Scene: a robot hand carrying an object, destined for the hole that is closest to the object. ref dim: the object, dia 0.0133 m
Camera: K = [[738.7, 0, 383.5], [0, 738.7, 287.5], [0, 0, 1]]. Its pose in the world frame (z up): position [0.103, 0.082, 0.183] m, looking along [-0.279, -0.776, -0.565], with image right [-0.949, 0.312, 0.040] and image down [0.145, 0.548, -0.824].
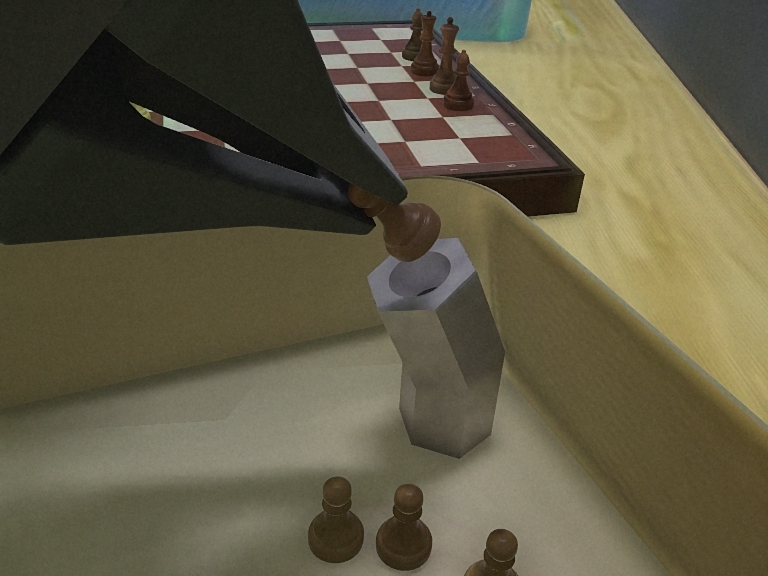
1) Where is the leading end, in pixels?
(418, 237)
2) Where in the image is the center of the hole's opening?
(419, 273)
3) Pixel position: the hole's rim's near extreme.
(427, 293)
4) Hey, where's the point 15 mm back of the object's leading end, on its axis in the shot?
(370, 198)
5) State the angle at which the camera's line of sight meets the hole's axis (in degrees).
51 degrees
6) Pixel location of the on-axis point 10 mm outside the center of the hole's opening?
(406, 242)
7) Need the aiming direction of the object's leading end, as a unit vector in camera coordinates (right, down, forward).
[0.67, 0.48, 0.57]
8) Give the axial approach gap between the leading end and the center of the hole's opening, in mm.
16 mm
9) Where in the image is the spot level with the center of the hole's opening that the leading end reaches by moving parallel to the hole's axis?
(439, 290)
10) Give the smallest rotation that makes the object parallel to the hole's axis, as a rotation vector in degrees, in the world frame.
[-2, -23, 1]
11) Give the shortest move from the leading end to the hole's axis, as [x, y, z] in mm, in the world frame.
[1.7, -8.8, -0.7]
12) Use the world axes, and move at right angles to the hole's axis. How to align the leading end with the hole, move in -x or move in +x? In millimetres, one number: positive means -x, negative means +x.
-2
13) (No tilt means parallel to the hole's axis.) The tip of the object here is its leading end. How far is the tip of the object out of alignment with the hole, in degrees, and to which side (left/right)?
23 degrees, right
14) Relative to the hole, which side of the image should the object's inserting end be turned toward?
Left
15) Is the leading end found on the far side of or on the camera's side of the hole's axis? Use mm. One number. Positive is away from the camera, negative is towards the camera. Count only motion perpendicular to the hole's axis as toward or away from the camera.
-9
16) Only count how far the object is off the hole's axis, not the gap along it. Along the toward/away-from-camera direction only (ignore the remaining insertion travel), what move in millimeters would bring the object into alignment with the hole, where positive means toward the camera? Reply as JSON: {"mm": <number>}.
{"mm": -9}
